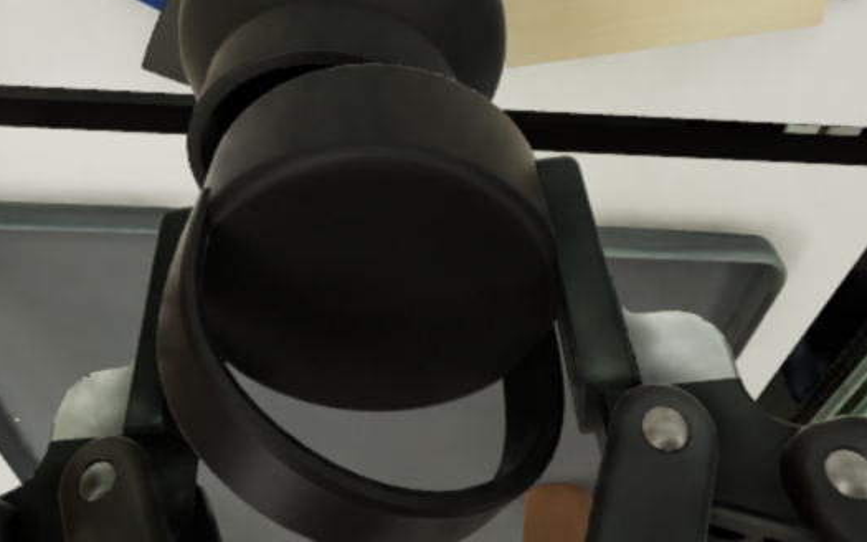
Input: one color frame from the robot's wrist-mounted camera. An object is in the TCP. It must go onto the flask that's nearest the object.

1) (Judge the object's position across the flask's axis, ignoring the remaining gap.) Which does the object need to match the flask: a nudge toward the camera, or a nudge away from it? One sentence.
It needs a nudge toward the camera.
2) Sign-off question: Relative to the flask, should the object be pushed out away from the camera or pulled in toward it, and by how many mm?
In toward the camera, 1.9 mm
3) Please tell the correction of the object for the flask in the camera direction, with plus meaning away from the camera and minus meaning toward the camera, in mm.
-1.9 mm
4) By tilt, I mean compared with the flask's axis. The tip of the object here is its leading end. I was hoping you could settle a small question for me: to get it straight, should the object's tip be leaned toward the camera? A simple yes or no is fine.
Yes
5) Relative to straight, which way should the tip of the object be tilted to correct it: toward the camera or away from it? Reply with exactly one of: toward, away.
toward
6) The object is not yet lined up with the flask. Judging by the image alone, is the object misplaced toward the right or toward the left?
Toward the right
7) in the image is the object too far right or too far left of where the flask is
too far right
